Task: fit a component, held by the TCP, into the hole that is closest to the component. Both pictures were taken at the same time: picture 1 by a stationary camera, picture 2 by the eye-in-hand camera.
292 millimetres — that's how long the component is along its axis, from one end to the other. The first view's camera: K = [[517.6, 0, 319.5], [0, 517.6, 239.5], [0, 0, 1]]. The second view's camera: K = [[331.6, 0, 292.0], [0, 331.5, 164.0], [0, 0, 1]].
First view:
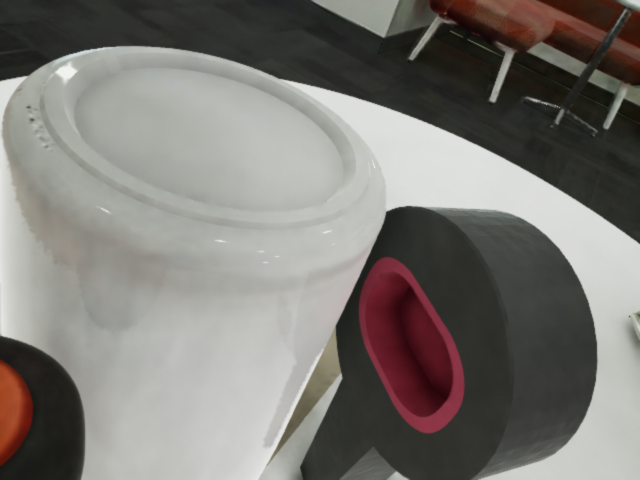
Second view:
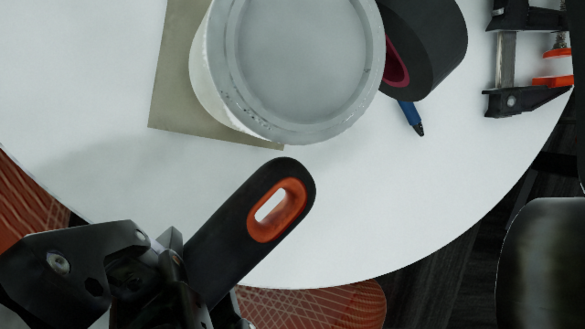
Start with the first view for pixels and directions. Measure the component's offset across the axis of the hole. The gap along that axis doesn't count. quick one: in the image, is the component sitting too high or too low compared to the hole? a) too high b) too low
b
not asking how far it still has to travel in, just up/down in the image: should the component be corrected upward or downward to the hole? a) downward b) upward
b
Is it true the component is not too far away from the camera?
Yes
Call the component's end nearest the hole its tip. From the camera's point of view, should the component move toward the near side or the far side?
Toward the far side.
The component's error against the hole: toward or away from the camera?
Toward
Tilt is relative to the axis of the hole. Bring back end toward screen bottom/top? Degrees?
Toward screen bottom, 3°
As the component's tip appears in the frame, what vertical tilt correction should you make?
Tip tilted up
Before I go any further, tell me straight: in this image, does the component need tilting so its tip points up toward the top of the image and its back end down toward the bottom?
Yes
